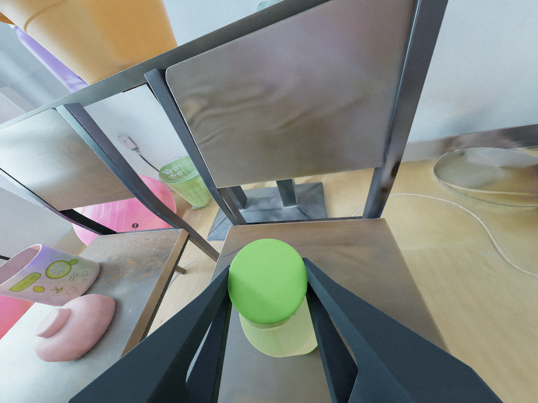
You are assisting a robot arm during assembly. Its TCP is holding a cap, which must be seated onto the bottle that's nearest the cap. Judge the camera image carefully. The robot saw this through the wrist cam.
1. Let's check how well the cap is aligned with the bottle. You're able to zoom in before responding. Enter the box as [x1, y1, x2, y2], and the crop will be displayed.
[210, 200, 370, 360]
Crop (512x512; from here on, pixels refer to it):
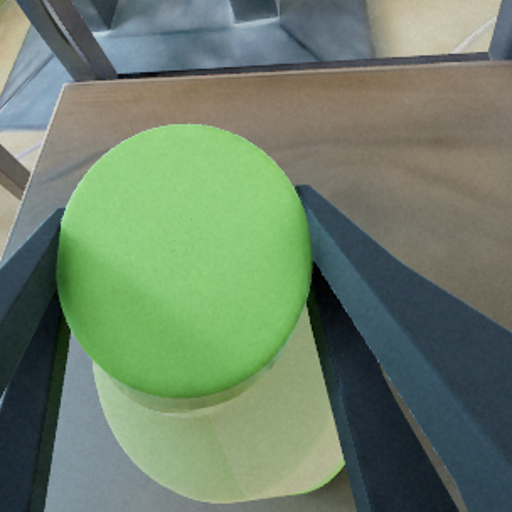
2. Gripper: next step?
Tilt the cap's tail end 12.2° to the left, pivoting on its leading end. Move the cap 4.5 mm to the left and 3.5 mm toward the bottom of the picture. Then push it straight on.
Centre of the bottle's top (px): (175, 295)
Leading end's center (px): (188, 269)
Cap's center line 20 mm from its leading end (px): (183, 239)
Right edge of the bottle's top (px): (268, 289)
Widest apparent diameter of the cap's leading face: 245 px
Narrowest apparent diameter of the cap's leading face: 221 px
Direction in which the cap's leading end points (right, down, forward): [0.05, 0.68, 0.73]
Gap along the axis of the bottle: 6.2 mm
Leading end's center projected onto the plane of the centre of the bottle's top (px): (195, 277)
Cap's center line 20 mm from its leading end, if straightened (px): (160, 240)
